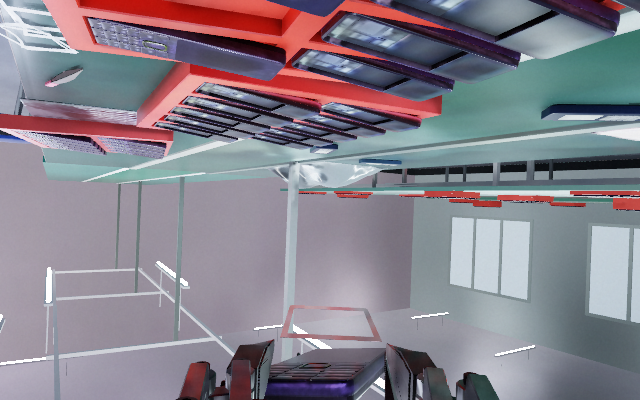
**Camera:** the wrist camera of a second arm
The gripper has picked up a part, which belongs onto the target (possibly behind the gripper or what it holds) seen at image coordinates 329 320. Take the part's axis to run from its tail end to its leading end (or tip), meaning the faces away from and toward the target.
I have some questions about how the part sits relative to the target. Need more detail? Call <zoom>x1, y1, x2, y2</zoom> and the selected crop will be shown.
<zoom>190, 180, 410, 400</zoom>
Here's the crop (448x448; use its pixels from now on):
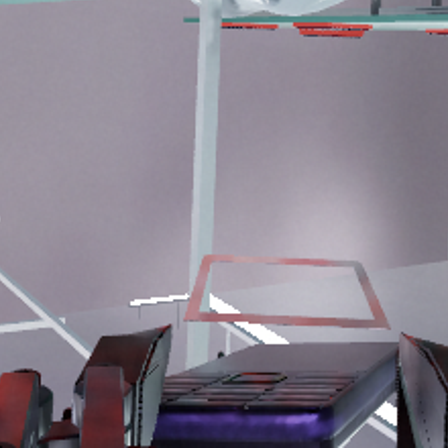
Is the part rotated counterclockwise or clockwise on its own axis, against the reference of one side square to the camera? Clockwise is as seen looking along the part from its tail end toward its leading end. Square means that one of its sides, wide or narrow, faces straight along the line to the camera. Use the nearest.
counterclockwise
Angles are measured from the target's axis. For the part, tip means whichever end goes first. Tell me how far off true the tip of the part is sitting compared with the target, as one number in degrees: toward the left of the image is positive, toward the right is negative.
5°
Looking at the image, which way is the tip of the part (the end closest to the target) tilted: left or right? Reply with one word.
left
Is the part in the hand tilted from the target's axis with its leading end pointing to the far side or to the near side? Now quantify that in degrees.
12 degrees to the far side
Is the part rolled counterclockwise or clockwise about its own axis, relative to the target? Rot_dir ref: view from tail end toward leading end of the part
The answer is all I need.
counterclockwise
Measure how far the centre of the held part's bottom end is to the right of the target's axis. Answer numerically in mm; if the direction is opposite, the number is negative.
0
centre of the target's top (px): (284, 286)
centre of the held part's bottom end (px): (280, 364)
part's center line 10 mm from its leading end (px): (282, 402)
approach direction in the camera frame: [0.04, -1.00, 0.00]
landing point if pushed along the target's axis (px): (283, 286)
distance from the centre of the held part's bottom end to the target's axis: 0 mm
